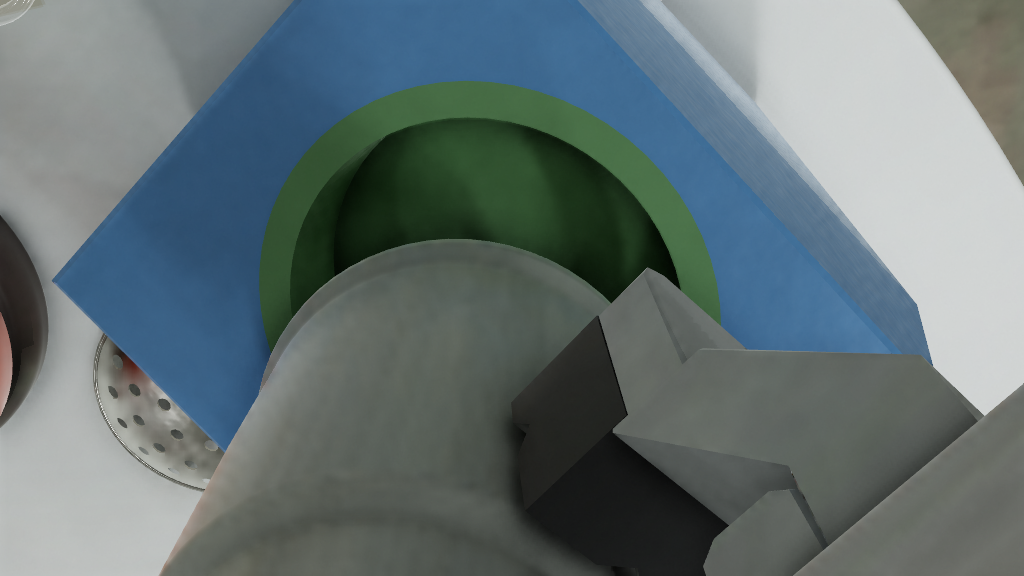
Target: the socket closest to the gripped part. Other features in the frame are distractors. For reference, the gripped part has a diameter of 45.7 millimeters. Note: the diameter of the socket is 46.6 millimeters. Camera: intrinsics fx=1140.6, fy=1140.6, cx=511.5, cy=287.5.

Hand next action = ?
Tilt the gripped part's rear end 10 deg to the left and 3 deg toward the bottom of the picture, pivoting on its leading end. Shift the gripped part 11.3 mm toward the top of the picture. Then slide it straight in.

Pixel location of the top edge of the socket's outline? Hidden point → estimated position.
(477, 117)

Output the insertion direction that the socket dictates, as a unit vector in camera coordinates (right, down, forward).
[0.23, -0.34, 0.91]

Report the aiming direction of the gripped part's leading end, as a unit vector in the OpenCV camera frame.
[0.06, -0.29, 0.95]

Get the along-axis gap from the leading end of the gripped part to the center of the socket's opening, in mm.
6.7

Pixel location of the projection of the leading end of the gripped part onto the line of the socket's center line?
(463, 341)

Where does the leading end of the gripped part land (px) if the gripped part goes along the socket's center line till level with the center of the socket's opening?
(477, 407)
